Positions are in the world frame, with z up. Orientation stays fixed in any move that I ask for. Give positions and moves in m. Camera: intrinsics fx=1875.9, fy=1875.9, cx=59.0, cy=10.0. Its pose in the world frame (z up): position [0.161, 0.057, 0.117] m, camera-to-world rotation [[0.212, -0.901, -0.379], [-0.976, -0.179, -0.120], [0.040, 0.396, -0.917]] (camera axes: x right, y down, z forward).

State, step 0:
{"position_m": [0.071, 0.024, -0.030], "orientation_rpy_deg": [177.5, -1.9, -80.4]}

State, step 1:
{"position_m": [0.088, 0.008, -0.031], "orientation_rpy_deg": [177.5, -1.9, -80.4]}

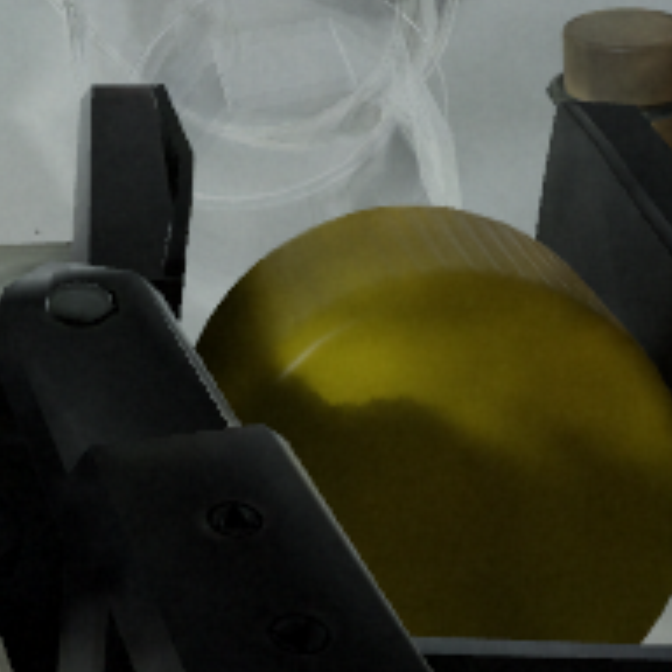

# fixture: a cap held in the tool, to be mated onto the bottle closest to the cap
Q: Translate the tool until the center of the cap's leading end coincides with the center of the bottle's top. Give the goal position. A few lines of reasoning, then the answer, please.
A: Now at [0.088, 0.008, -0.031]
Move by [0.000, 0.002, -0.031]
x: 0.088 + 0.000 = 0.088
y: 0.008 + 0.002 = 0.010
z: -0.031 - 0.031 = -0.062
Final answer: [0.088, 0.010, -0.062]
